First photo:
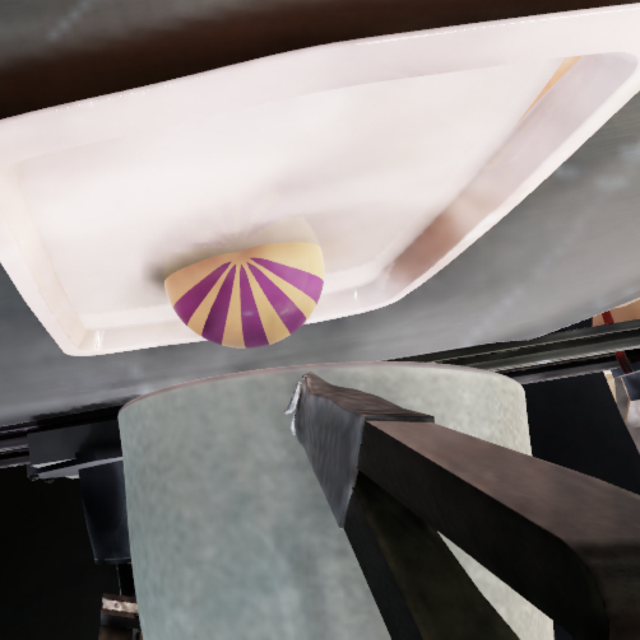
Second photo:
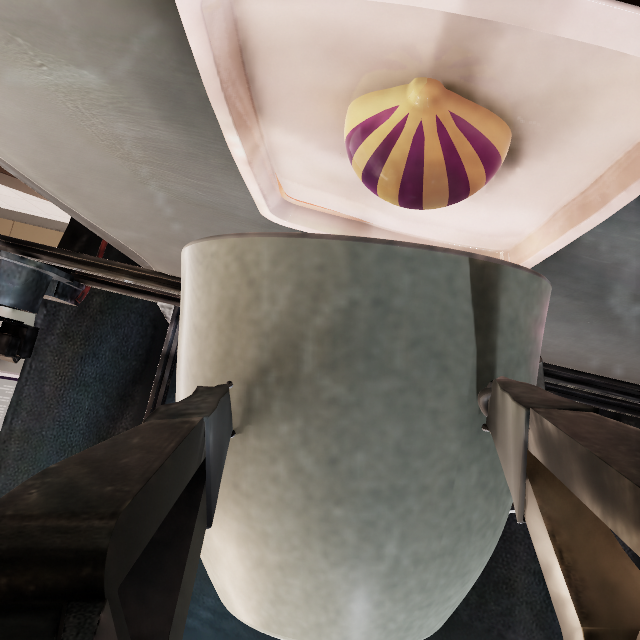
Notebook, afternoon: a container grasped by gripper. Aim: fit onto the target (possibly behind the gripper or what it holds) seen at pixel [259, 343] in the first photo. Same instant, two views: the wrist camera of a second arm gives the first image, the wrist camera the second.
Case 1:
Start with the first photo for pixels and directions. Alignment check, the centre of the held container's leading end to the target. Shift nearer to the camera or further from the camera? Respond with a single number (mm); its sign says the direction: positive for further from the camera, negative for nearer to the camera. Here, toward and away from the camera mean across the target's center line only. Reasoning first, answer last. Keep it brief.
The first photo: leading end at (309, 407), target at (259, 343)
The second photo: leading end at (362, 272), target at (408, 202)
Let g be the gap along the axis, d the offset away from the first photo's camera, and s the offset to the right in the first photo
s ≈ 11.3 mm
In the first photo it looks 23.3 mm out along the axis: 0.98 g + 0.18 d = 23.3
In the second photo it looks 26.6 mm out along the axis: 0.94 g - 0.34 d + 0.05 s = 26.6
Solving: g = 25.1 mm, d = -7.2 mm
Answer: 7.2

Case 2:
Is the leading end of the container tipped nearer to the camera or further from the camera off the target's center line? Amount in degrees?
further, 5°

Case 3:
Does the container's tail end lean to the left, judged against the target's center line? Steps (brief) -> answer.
Leading end at (309, 407)
50 mm back along its center line: (328, 572)
If it were straight, that would be at (348, 569)
The difference has a component of 20.8 px to the left
At about 3.39 px/mm, that's 20.8 / 3.39 = 6.1 mm
Its tail end leans asin(6.1 / 50) = 7° that way, so its leading end points to the right
Answer: yes
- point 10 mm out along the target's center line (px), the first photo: (265, 371)
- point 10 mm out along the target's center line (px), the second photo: (401, 230)
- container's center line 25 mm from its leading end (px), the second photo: (355, 343)
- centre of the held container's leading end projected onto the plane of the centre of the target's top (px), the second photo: (378, 205)
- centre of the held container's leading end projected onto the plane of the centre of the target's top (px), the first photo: (291, 333)
